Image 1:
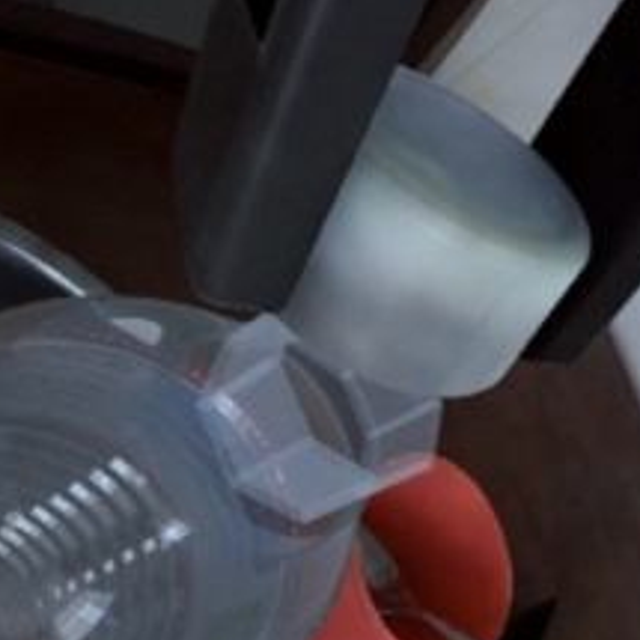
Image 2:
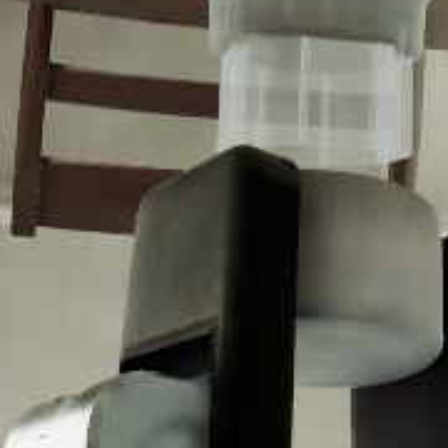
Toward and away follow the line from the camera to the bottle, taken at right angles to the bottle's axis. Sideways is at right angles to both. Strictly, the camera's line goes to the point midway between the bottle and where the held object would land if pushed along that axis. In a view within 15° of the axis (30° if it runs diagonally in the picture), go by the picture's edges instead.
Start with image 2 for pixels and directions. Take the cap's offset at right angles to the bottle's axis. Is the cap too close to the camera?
Yes.
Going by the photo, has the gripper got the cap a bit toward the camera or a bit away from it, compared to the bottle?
A bit toward the camera, 7.5 mm.
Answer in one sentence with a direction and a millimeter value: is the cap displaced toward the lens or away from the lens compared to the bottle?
It is displaced 7.5 mm toward the lens.
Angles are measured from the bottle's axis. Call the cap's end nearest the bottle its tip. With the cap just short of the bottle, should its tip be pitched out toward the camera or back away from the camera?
Out toward the camera
